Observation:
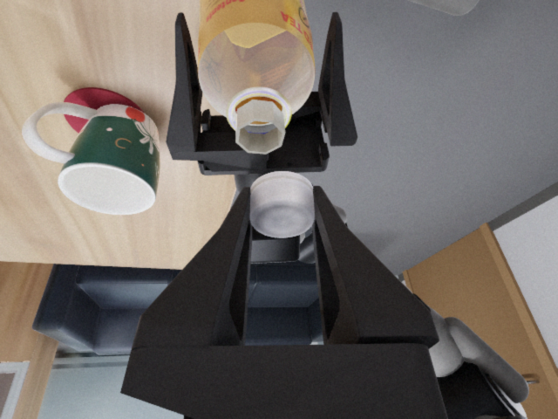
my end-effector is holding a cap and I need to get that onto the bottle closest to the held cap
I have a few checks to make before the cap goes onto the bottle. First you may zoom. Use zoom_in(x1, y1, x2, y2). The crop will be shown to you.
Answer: zoom_in(170, 60, 370, 260)
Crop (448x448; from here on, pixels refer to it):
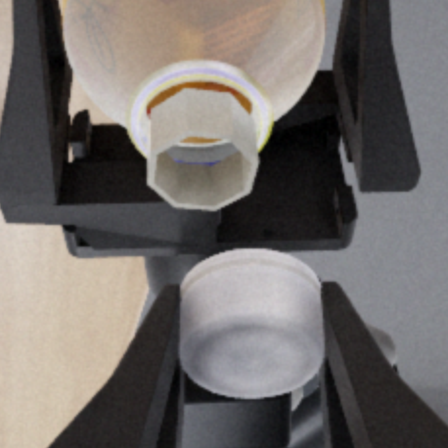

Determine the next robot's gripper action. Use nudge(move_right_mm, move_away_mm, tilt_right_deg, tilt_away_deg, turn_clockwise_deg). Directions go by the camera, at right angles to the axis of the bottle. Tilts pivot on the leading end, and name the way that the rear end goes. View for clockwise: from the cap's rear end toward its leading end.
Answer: nudge(-8.3, -13.5, 3, 7, 0)

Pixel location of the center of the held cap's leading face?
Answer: (250, 299)

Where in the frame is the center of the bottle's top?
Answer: (202, 173)

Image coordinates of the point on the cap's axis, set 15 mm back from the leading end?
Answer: (251, 357)

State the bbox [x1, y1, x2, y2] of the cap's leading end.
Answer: [178, 248, 322, 342]

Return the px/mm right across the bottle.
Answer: 4.8

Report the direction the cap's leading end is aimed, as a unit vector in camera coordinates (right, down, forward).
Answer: [-0.01, -0.79, 0.61]

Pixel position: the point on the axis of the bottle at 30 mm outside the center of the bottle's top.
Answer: (207, 291)

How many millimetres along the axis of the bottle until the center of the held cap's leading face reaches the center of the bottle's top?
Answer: 23.3 mm

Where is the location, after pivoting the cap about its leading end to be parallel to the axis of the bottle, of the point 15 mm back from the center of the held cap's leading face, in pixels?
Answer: (256, 361)

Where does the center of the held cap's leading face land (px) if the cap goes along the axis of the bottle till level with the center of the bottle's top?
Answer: (243, 213)

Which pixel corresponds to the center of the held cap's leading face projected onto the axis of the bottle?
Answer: (206, 262)
